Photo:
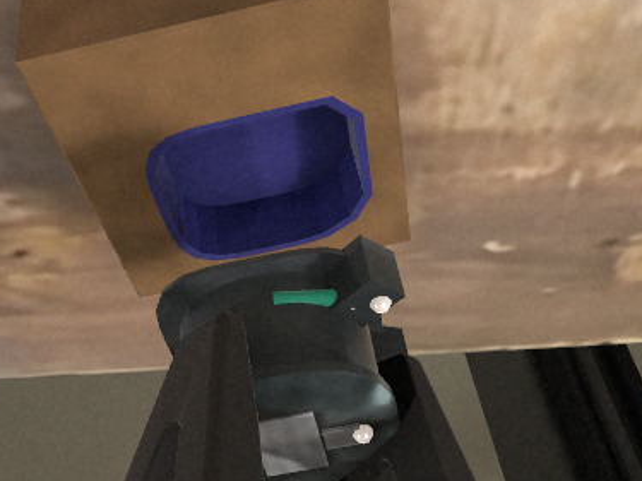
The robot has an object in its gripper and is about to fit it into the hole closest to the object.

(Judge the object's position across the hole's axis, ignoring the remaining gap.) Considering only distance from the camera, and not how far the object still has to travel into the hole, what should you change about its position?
Move it farther from the camera
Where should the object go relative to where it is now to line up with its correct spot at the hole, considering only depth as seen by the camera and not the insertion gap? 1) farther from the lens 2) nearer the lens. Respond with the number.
1
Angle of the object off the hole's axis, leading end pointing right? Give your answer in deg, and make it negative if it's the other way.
+1.1
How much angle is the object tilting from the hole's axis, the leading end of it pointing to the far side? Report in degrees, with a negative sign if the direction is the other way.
+2.3
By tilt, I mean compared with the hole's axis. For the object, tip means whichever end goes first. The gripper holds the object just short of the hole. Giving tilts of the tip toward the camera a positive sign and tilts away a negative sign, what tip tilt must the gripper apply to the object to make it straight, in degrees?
+2.3°
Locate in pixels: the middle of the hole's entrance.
x=263, y=188
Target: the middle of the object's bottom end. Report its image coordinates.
x=283, y=322
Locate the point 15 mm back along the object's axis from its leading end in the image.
x=295, y=404
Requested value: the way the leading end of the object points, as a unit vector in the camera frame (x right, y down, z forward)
[-0.09, -0.72, 0.69]
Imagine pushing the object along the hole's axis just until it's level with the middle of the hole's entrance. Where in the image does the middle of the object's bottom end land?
x=257, y=160
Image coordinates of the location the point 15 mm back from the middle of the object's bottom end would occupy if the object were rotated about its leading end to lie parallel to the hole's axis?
x=297, y=406
